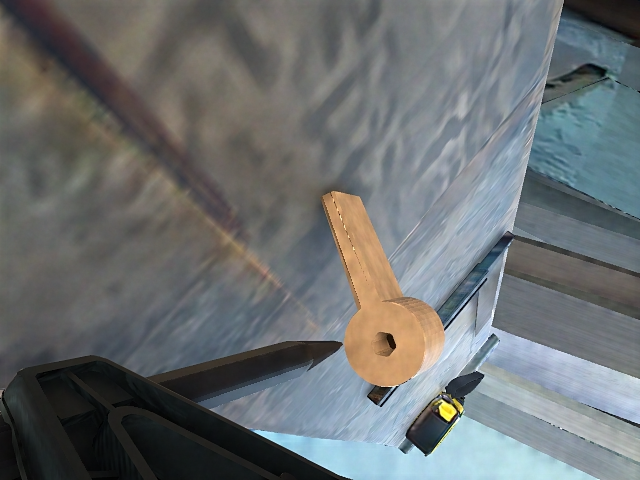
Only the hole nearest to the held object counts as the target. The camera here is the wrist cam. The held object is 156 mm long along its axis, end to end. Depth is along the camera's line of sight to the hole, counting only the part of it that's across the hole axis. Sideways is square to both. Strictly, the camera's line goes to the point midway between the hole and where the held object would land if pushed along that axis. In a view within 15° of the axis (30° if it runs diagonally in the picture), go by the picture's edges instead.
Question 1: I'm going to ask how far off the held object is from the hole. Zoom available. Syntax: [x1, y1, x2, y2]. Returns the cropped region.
[280, 270, 420, 410]
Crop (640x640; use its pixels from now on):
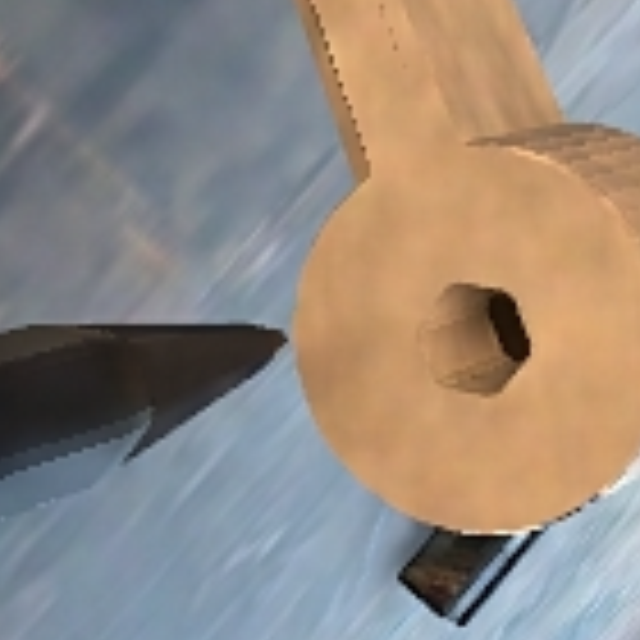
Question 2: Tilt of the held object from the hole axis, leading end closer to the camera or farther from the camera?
Closer
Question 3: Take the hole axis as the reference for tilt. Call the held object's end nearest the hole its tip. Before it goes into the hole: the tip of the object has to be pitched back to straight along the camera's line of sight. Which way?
Away from the lens
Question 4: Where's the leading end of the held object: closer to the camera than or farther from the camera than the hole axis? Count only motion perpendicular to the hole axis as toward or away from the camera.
Farther
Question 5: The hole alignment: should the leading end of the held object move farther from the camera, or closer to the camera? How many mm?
5.6 mm closer
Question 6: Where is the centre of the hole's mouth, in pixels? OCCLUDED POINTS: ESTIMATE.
(473, 339)
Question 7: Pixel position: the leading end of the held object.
(278, 338)
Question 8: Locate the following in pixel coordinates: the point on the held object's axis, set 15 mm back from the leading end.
(138, 382)
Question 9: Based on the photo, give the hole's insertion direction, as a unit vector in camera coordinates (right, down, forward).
[0.39, 0.02, 0.92]
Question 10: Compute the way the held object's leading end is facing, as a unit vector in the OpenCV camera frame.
[0.45, 0.00, 0.90]
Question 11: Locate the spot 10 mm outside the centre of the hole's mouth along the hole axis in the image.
(410, 362)
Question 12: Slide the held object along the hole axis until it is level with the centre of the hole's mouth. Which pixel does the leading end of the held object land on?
(357, 313)
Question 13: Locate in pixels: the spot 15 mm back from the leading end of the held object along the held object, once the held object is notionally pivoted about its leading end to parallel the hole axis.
(157, 377)
